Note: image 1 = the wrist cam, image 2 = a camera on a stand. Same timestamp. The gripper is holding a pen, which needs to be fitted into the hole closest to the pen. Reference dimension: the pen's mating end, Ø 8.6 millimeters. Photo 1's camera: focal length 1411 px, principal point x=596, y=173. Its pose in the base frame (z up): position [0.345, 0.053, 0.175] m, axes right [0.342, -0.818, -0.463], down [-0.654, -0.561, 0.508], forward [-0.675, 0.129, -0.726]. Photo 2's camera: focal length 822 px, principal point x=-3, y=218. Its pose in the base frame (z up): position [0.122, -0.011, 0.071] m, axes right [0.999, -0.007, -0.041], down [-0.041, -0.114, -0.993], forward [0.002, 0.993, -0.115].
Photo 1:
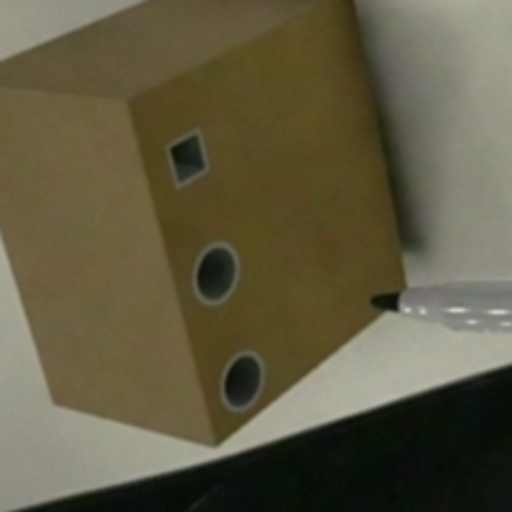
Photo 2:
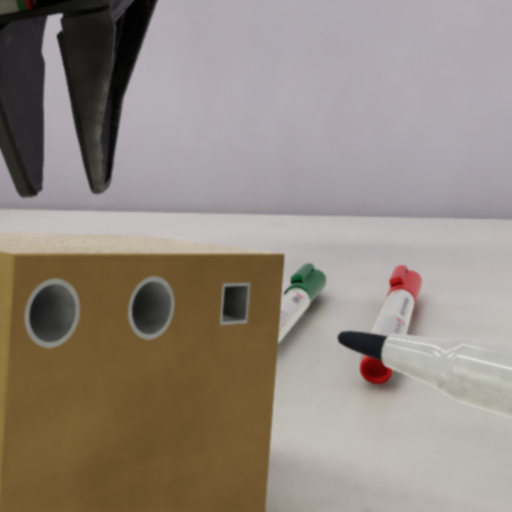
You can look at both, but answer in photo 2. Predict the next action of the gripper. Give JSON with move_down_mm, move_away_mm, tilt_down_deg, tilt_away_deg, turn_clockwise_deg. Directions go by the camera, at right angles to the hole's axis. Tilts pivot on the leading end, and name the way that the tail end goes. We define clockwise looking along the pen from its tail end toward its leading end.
{"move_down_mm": 1.9, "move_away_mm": -1.1, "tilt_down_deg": -3, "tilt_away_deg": -7, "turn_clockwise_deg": 0}
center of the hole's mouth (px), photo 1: x=216, y=273
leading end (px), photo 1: x=370, y=301
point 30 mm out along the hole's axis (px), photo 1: x=354, y=300
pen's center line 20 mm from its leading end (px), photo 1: x=477, y=305
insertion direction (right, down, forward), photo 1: [-0.87, -0.11, 0.48]
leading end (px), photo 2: x=338, y=336
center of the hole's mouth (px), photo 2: x=151, y=307
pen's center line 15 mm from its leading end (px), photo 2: x=452, y=366
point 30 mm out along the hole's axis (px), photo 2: x=301, y=342
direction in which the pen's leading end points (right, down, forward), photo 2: [-0.64, -0.14, 0.76]
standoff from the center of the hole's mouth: 34.8 mm
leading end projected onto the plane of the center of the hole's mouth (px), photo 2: x=158, y=298
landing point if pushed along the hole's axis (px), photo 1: x=207, y=270

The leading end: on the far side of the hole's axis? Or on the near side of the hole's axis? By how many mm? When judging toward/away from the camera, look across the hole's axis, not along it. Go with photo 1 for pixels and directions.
near side, 2.2 mm

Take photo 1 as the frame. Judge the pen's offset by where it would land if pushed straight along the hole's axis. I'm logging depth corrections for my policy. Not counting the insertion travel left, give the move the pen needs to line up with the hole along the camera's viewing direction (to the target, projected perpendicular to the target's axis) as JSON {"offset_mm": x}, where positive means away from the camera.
{"offset_mm": 2.2}
